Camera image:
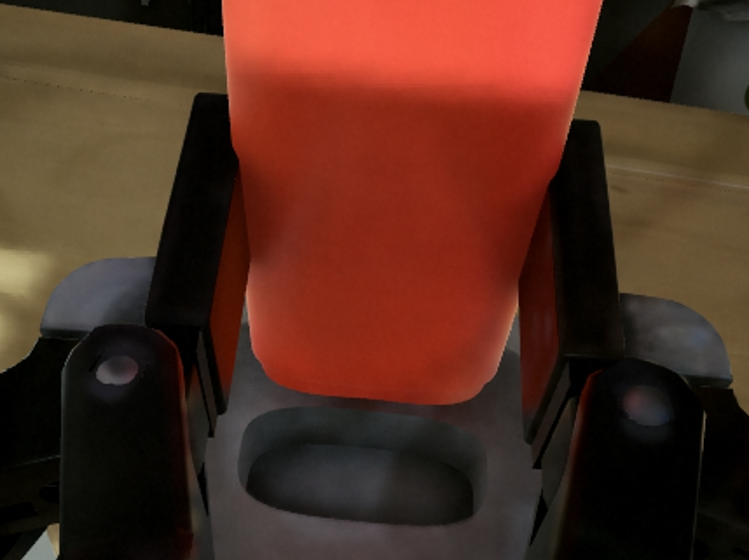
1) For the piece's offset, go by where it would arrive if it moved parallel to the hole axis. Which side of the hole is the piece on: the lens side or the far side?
the far side
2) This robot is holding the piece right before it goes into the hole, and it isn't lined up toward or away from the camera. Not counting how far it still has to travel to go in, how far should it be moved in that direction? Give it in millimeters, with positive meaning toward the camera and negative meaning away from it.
+17.4 mm
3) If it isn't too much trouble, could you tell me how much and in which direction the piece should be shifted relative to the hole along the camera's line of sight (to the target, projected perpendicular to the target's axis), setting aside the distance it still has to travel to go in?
17.4 mm toward the camera
